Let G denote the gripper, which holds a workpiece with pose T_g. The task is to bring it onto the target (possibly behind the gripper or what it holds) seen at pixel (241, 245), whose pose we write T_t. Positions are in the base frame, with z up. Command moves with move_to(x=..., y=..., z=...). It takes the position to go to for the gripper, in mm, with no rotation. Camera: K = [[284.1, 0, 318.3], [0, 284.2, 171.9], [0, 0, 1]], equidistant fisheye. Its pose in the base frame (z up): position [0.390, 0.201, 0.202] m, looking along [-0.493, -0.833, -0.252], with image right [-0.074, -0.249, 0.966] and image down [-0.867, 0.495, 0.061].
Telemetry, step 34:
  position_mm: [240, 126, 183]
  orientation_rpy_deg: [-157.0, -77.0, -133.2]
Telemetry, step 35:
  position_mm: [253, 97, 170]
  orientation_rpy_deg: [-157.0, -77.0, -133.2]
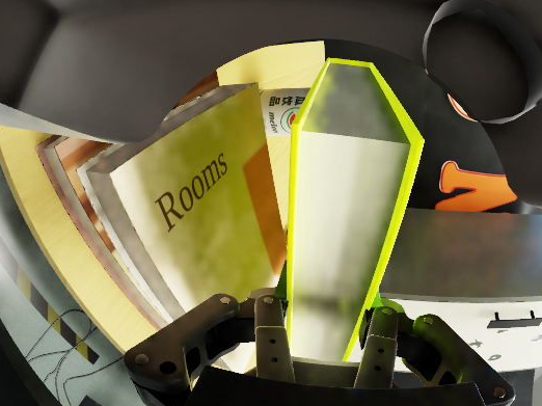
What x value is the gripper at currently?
253
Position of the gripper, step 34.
[240, 126, 183]
